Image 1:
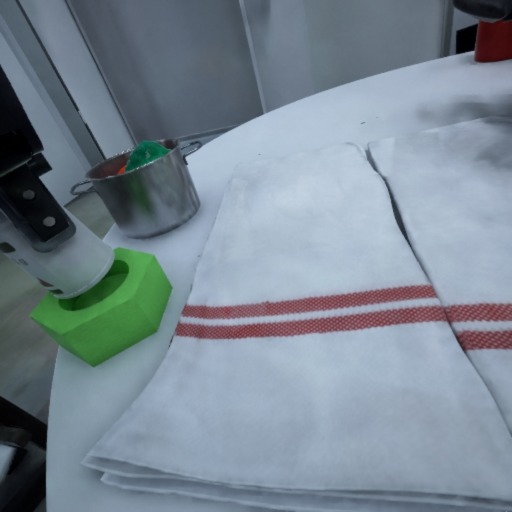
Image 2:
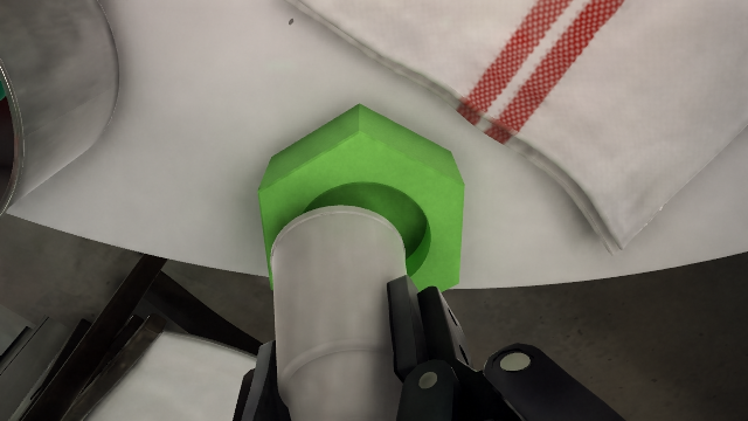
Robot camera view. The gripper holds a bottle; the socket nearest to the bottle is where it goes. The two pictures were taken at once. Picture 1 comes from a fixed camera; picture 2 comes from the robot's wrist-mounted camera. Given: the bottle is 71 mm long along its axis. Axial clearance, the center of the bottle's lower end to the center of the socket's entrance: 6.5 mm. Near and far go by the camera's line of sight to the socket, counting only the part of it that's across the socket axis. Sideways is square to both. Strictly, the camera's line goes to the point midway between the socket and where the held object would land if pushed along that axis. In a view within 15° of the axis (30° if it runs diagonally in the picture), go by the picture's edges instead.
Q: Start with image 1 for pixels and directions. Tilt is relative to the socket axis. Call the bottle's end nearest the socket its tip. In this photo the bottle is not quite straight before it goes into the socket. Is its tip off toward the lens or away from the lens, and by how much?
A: Away from the lens, 3°
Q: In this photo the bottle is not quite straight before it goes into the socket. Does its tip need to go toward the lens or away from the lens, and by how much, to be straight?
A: Toward the lens, 3°
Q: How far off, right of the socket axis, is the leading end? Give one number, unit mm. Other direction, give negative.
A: -0.4
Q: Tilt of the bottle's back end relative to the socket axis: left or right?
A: left
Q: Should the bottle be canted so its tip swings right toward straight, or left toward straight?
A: Left
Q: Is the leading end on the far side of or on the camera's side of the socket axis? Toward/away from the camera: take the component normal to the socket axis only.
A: far side
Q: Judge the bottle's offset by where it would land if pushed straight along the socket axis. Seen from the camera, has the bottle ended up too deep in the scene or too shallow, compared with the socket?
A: Too deep
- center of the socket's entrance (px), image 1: (94, 282)
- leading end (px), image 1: (84, 270)
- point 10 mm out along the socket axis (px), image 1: (85, 271)
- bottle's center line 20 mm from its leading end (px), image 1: (61, 249)
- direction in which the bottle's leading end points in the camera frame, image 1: [0.31, 0.68, 0.67]
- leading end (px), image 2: (338, 257)
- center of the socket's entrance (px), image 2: (363, 240)
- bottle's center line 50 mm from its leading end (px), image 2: (346, 375)
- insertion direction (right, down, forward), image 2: [-0.02, -0.46, 0.89]
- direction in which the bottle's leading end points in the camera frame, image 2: [-0.10, -0.56, 0.82]
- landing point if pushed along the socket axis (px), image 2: (339, 247)
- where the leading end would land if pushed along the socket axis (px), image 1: (90, 278)
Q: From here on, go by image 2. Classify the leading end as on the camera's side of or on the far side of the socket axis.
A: far side
